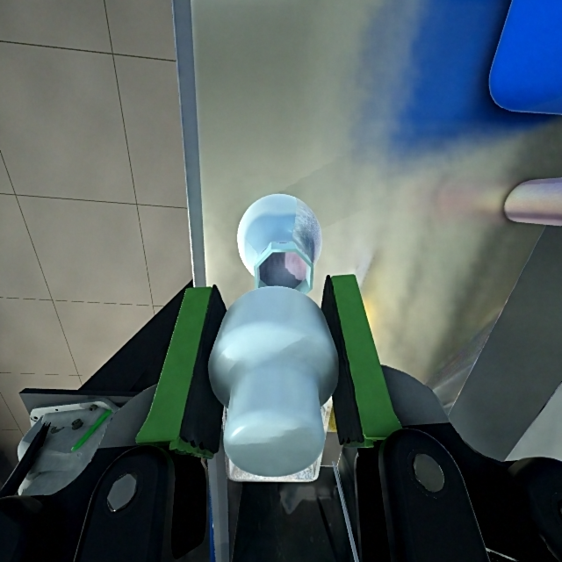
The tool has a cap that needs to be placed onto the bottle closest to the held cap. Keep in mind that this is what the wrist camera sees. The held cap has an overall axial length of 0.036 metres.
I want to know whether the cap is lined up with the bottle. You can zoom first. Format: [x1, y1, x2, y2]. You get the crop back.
[160, 170, 460, 470]
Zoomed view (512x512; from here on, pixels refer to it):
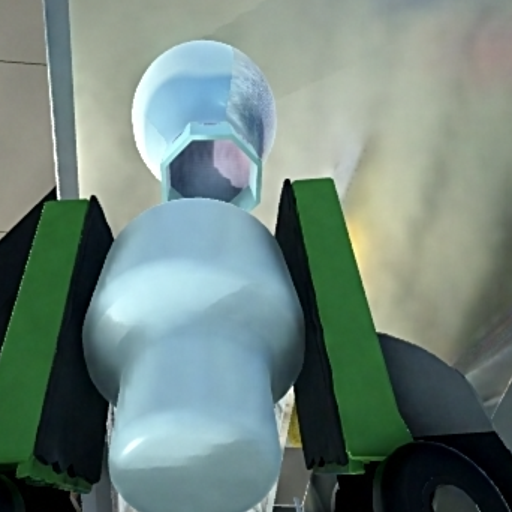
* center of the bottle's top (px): (211, 184)
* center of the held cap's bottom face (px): (195, 275)
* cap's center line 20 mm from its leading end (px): (195, 357)
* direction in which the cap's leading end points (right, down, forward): [-0.03, -0.38, 0.92]
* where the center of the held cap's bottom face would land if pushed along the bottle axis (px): (195, 210)
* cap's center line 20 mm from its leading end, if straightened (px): (195, 355)

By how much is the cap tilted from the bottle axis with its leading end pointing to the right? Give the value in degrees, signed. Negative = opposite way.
0

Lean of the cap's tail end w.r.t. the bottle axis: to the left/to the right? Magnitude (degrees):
0 degrees

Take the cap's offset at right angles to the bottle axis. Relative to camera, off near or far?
Far

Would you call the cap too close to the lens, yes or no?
No

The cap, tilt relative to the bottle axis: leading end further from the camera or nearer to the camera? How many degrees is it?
nearer, 1 degree
